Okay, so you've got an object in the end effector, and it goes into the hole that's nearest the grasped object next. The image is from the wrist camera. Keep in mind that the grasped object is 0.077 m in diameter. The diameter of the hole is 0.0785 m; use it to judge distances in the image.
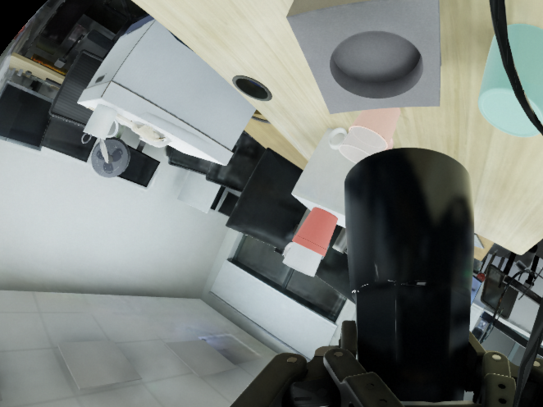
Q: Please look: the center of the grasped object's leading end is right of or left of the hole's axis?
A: right

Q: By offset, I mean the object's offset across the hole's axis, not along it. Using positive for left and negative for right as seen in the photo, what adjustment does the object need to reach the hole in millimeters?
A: +20 mm

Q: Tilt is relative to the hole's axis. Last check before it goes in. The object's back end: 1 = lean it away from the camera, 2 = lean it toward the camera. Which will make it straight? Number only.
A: 1

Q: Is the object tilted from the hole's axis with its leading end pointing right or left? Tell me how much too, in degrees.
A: left, 1°

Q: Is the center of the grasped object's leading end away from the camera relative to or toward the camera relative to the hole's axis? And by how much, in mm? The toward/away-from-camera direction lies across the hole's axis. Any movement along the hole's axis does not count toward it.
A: toward, 6 mm
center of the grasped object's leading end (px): (408, 188)
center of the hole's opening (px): (376, 67)
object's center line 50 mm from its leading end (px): (410, 265)
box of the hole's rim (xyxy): [329, 30, 423, 98]
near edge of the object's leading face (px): (411, 146)
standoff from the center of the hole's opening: 130 mm
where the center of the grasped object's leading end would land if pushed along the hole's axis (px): (399, 62)
